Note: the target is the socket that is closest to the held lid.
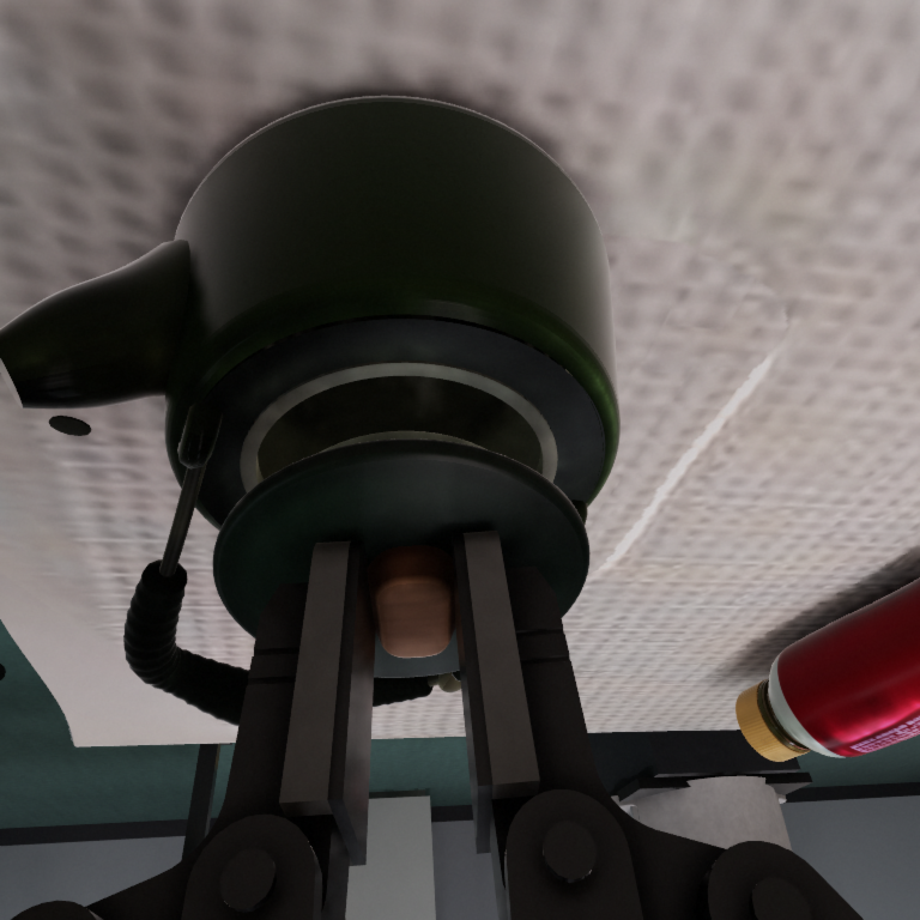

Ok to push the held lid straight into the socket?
Not yet. Swing the held lid's back end 7° to the far side, pivoting on its leading end. Then push it straight in.
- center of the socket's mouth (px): [402, 480]
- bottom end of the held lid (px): [405, 526]
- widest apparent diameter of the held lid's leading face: 264 px
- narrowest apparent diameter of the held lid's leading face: 174 px
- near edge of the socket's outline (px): [399, 376]
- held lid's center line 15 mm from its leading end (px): [406, 595]
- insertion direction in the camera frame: [-0.08, -0.77, 0.63]
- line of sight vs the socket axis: 52°
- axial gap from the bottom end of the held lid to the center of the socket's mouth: 11 mm
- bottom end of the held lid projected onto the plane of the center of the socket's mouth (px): [403, 479]
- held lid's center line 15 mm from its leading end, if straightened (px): [407, 601]
